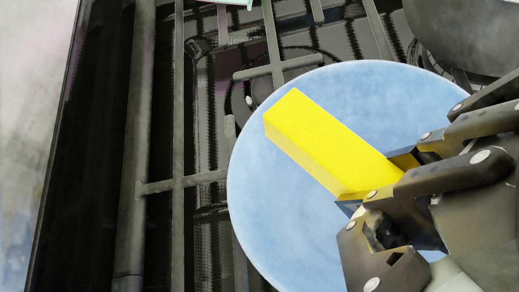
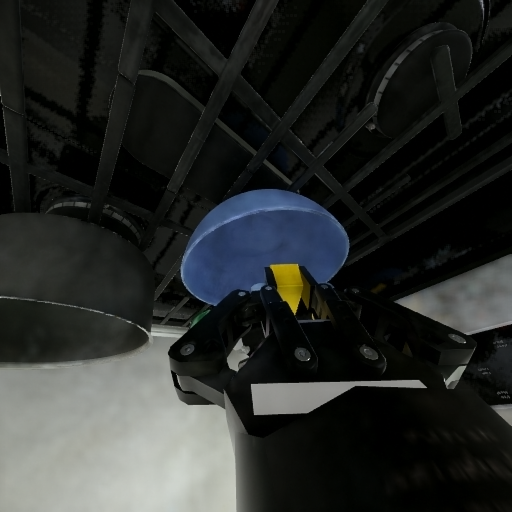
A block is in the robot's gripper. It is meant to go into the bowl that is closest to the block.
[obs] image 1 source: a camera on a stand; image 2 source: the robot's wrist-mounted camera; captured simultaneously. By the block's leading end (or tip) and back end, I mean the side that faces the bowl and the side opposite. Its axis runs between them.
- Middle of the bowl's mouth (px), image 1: [359, 171]
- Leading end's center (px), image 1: [328, 163]
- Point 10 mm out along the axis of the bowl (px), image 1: [359, 164]
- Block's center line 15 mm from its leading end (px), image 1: [331, 152]
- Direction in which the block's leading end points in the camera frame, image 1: [0.08, 0.44, 0.89]
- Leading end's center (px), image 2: [279, 289]
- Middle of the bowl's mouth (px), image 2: [267, 274]
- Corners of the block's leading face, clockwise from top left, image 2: [269, 264], [297, 263], [286, 309], [265, 310]
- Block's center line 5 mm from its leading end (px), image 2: [280, 293]
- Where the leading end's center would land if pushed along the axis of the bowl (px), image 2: [276, 279]
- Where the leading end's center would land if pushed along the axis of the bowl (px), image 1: [330, 172]
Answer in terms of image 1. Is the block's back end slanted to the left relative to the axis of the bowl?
No
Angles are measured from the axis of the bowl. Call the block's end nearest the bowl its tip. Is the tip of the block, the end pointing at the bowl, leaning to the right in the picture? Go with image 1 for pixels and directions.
No
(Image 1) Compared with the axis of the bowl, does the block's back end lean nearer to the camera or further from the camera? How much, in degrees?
1.4° nearer
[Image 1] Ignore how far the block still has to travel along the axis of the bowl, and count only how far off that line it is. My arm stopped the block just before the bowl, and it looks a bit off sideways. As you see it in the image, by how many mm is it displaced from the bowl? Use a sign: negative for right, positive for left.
+18 mm
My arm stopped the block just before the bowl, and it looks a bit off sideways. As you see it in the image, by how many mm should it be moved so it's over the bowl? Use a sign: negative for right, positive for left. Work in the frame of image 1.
-18 mm
